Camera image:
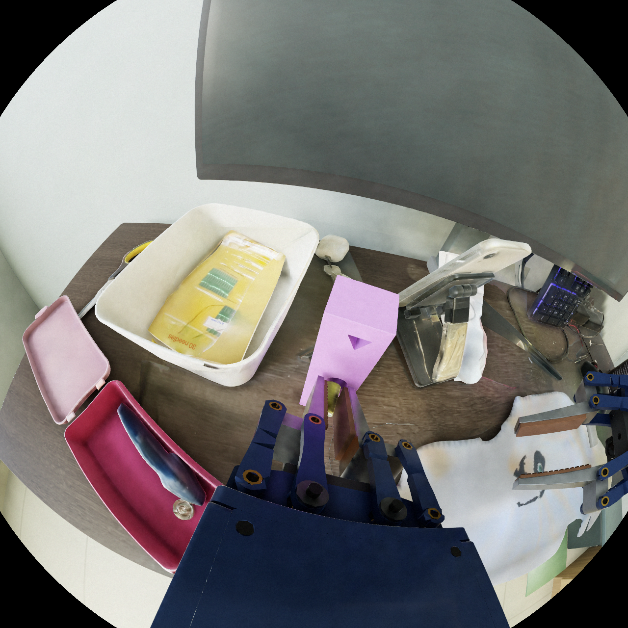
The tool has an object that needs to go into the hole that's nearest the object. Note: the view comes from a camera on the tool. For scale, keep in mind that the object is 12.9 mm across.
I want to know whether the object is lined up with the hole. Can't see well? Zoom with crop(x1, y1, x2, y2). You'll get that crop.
crop(290, 330, 390, 430)
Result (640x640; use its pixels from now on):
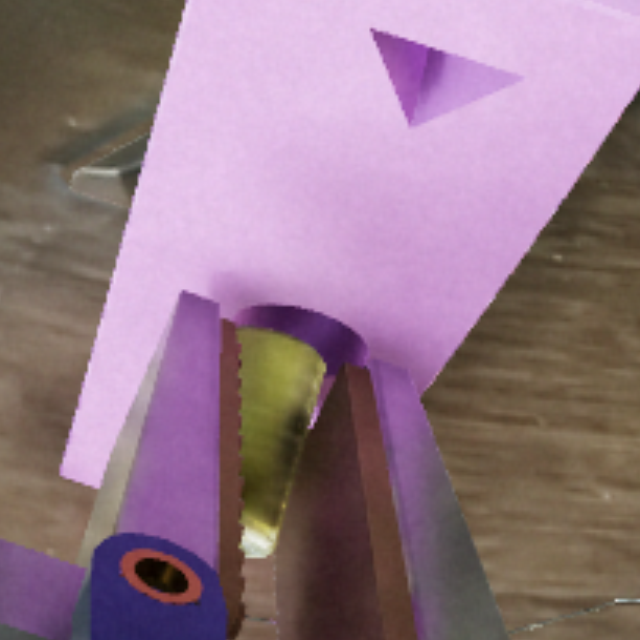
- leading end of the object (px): x=271, y=347
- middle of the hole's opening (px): x=299, y=341
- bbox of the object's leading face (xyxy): [216, 322, 327, 370]
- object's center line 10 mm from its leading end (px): x=248, y=430
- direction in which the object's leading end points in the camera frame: [0.28, -0.79, 0.55]
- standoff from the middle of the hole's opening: 1.7 mm
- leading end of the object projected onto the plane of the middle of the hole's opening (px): x=275, y=333

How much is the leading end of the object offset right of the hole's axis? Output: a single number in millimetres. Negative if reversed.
-2.8

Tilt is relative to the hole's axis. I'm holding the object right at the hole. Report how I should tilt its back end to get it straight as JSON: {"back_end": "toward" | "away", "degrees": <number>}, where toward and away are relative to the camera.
{"back_end": "toward", "degrees": 7}
